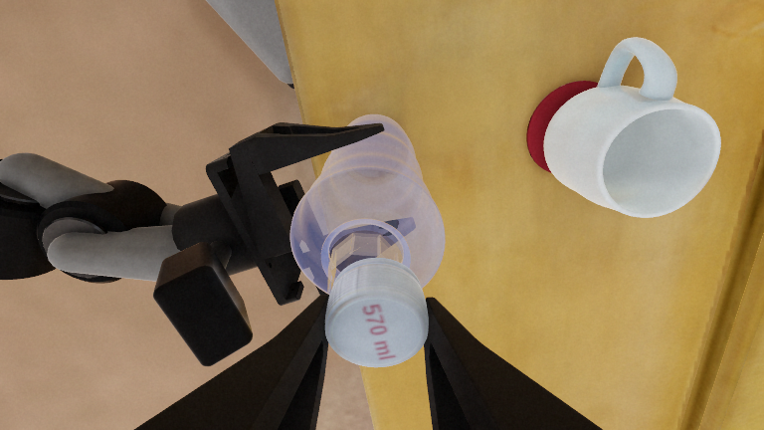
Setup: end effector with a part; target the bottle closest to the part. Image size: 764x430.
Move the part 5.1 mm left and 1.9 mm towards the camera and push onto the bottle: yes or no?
No. Tilt the part's tail end 3.7° towards the camera, pivoting on its leading end. Then make that move, and guide it straight on.
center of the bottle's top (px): (363, 283)
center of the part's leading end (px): (377, 294)
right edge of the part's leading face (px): (421, 295)
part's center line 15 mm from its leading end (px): (376, 325)
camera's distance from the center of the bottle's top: 12.6 cm
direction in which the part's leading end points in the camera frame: [-0.01, -0.45, 0.90]
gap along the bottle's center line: 3.7 mm
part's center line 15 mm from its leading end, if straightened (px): (376, 322)
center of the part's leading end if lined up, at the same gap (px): (362, 289)
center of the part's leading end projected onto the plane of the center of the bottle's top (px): (377, 288)
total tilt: 3.7°
